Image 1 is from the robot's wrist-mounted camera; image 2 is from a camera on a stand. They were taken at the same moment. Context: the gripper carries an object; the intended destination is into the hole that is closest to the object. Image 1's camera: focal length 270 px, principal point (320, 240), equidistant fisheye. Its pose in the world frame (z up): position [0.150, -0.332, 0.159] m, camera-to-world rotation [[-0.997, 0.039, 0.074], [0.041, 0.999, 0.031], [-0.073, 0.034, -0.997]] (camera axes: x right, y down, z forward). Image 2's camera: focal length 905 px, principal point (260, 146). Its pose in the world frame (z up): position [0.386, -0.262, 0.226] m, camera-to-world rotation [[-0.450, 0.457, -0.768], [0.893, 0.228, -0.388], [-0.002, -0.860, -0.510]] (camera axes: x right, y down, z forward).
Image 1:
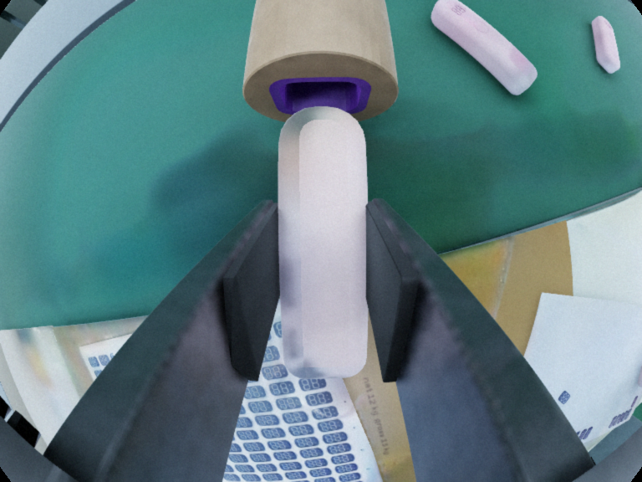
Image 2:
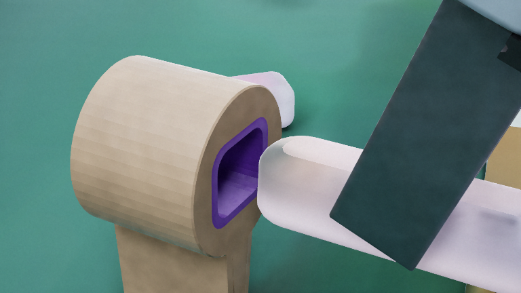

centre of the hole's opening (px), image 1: (320, 97)
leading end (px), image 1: (321, 114)
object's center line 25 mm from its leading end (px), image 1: (321, 178)
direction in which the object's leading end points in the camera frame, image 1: [-0.01, -1.00, -0.03]
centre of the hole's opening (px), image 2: (240, 172)
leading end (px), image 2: (264, 171)
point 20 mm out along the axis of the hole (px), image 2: (292, 187)
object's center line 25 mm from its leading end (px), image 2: (332, 190)
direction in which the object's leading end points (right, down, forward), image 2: [-0.88, -0.24, 0.41]
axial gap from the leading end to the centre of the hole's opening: 9 mm
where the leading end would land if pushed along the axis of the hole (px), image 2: (241, 165)
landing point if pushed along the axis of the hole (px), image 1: (321, 94)
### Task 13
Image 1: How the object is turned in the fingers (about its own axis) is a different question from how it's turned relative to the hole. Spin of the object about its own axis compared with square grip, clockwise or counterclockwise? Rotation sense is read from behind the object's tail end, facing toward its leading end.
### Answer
clockwise
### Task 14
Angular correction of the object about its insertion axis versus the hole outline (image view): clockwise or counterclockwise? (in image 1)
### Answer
counterclockwise
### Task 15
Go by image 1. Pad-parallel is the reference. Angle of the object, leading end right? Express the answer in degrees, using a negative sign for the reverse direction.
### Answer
0
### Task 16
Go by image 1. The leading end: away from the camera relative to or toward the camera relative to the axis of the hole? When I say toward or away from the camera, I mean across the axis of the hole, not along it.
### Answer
toward
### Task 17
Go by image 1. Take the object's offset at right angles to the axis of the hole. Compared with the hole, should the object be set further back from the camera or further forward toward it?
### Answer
Further back
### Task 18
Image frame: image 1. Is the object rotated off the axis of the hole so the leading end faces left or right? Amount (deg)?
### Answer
1° left
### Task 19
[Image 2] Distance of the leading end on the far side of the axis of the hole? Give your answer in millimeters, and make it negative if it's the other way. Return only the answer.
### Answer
-1
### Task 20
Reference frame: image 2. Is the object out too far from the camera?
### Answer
No
